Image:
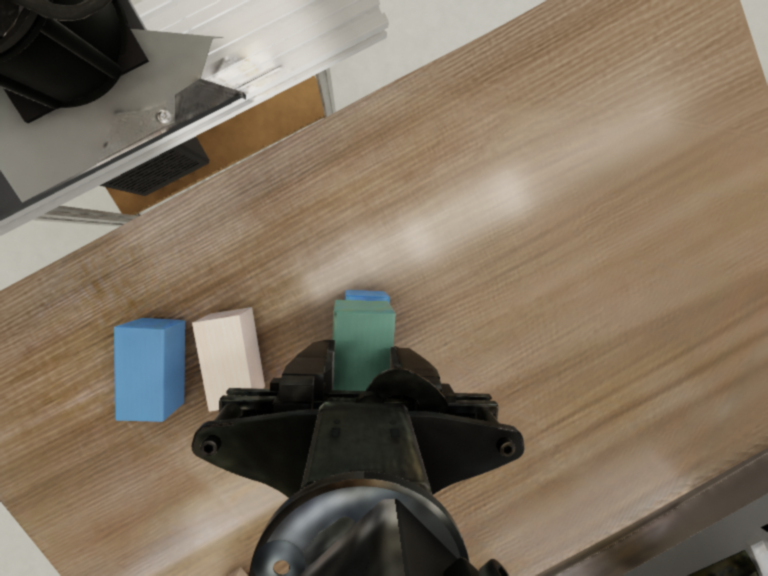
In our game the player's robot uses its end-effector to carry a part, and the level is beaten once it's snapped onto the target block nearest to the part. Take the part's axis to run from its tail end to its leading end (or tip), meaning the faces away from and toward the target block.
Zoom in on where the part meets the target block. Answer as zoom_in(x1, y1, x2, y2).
zoom_in(260, 210, 460, 410)
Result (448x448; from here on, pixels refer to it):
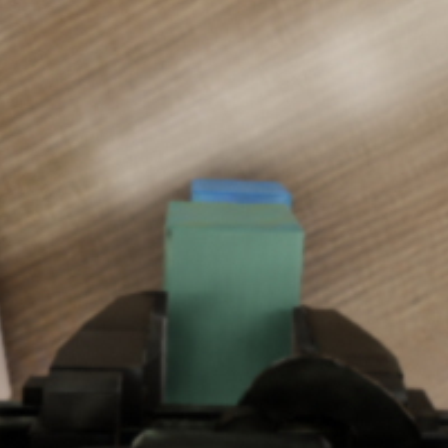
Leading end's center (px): [222, 319]
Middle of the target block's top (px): [236, 294]
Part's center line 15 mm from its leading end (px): [223, 340]
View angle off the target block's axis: 16°
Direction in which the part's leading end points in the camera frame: [-0.09, -0.16, 0.98]
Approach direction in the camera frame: [-0.08, -0.12, 0.99]
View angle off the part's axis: 19°
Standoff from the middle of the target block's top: 27.9 mm
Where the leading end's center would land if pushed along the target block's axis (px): [221, 289]
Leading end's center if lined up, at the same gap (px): [239, 324]
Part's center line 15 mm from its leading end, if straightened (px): [223, 338]
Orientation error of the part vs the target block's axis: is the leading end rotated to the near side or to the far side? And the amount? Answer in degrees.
2° to the near side
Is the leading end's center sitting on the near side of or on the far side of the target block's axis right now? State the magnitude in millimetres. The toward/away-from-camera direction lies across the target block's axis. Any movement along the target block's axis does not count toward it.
1.8 mm to the near side
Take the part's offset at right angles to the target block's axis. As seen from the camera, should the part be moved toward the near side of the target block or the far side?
far
